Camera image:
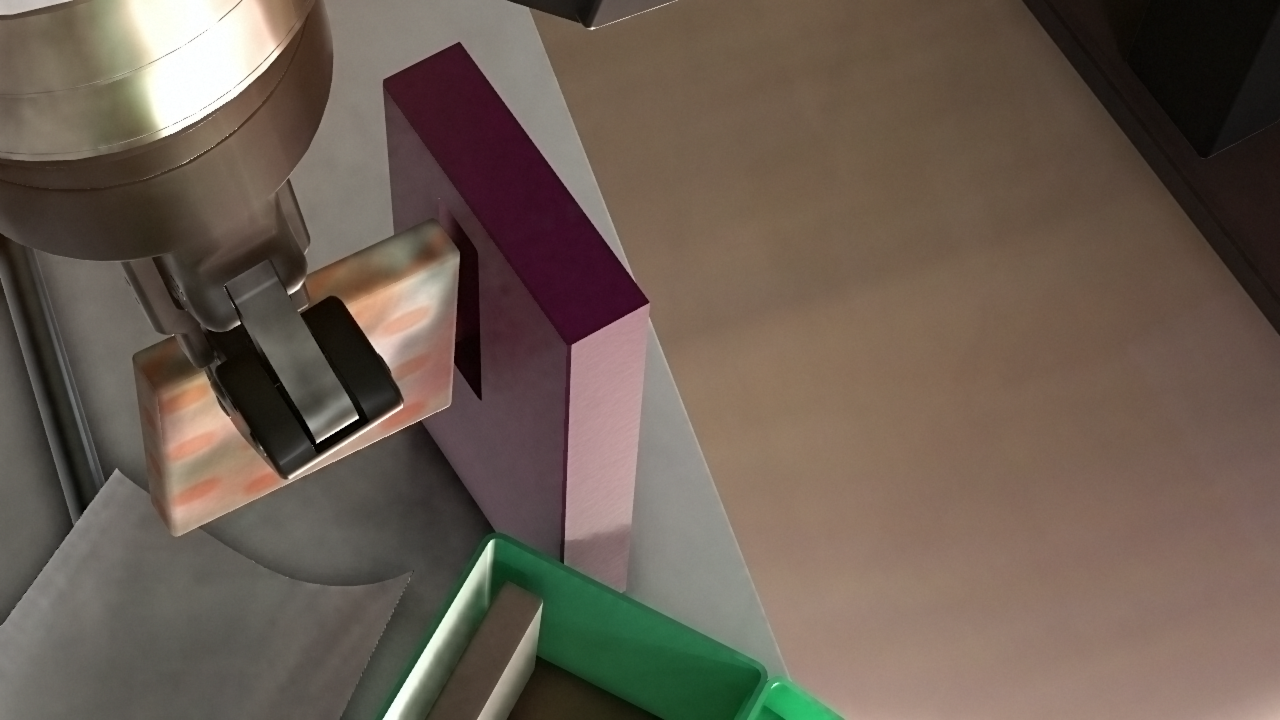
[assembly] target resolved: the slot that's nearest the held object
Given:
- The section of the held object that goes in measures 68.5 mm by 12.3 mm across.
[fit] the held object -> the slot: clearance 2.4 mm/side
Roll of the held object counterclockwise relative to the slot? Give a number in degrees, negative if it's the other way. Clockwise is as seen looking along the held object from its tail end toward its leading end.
1
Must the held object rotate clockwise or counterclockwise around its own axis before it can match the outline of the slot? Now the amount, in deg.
clockwise, 1°
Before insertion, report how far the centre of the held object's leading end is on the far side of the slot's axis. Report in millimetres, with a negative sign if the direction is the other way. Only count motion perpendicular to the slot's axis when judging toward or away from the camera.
-0.1
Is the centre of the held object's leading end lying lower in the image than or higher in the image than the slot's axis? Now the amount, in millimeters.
lower, 0.2 mm
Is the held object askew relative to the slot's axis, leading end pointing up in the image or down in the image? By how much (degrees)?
down, 1°
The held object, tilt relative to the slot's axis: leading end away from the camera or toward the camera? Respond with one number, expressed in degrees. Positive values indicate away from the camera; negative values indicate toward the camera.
4
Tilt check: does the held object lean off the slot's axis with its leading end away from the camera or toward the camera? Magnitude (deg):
away, 4°
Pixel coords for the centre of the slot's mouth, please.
[461, 303]
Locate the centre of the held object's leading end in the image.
[444, 313]
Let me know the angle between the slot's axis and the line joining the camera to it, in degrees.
76°
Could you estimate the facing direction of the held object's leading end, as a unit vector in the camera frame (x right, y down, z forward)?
[0.83, -0.43, 0.35]
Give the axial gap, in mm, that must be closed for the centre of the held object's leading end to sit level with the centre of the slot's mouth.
4.6 mm
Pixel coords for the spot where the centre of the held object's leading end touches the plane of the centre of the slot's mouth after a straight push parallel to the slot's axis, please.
[461, 304]
